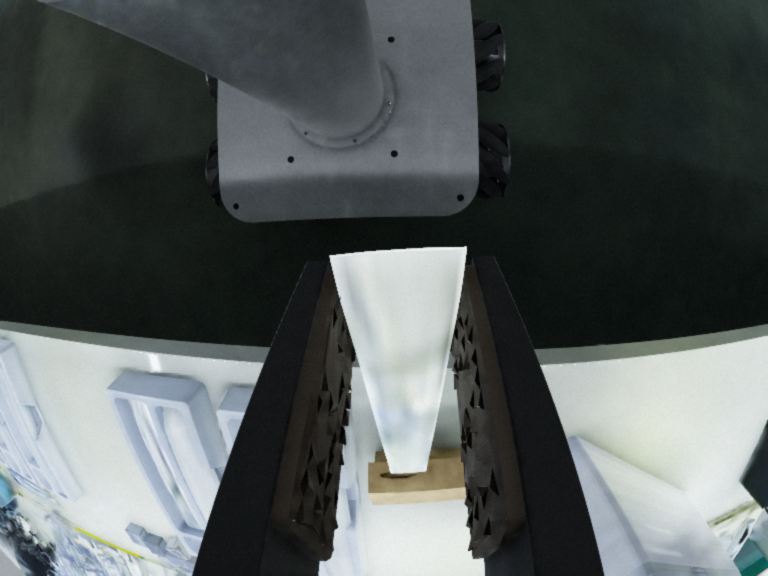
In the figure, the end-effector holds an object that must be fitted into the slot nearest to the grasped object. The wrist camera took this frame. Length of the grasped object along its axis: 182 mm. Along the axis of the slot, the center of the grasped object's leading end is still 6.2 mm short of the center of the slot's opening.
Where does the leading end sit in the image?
[408, 472]
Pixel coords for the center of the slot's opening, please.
[398, 474]
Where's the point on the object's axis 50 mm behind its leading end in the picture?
[407, 454]
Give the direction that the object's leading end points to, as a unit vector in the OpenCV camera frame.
[0.07, 0.63, 0.77]
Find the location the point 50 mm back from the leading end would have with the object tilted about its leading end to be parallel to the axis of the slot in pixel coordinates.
[408, 442]
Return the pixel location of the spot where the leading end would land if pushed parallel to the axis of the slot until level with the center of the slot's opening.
[408, 474]
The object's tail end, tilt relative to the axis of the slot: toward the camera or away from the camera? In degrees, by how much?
Toward, 7.0°
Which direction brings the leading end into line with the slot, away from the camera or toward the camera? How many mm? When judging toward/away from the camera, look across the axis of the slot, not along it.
0 mm
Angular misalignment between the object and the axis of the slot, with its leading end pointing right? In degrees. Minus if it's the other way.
0.8
